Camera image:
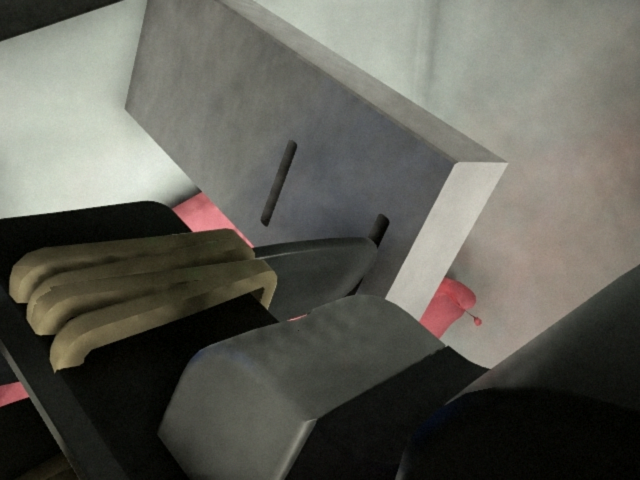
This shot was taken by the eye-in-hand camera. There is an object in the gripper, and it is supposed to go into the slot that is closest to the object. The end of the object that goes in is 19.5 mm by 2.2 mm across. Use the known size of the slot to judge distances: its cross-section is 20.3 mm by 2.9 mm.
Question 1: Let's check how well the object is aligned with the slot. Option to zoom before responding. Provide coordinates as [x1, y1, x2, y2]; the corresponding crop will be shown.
[220, 190, 450, 420]
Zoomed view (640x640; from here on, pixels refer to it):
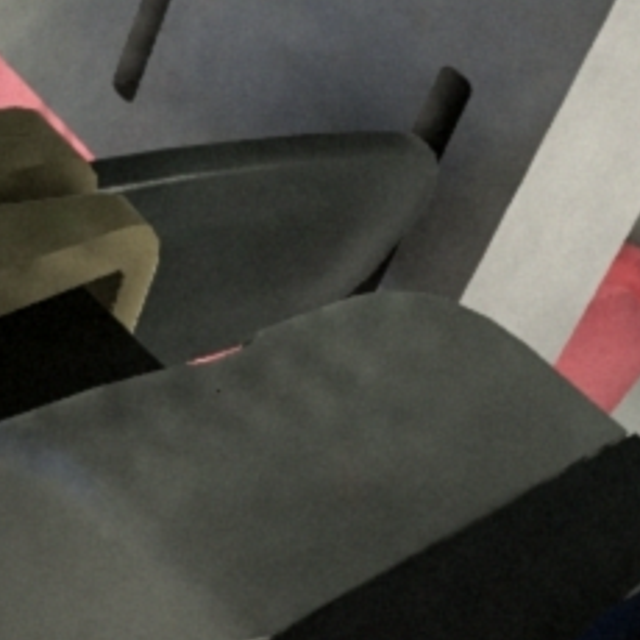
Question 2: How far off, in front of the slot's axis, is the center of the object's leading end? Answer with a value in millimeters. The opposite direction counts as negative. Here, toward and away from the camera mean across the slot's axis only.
0.7
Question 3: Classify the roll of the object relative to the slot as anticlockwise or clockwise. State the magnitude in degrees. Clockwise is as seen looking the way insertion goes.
12° clockwise
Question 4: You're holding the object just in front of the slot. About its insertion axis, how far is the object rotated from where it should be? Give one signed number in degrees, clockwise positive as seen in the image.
+12°
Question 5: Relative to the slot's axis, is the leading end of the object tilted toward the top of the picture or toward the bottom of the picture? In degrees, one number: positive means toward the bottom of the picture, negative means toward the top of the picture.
0
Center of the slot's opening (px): (398, 201)
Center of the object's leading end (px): (396, 225)
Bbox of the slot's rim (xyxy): [335, 66, 467, 327]
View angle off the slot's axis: 42°
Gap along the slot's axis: 1.4 mm
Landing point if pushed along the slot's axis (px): (410, 222)
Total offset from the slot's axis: 1.7 mm
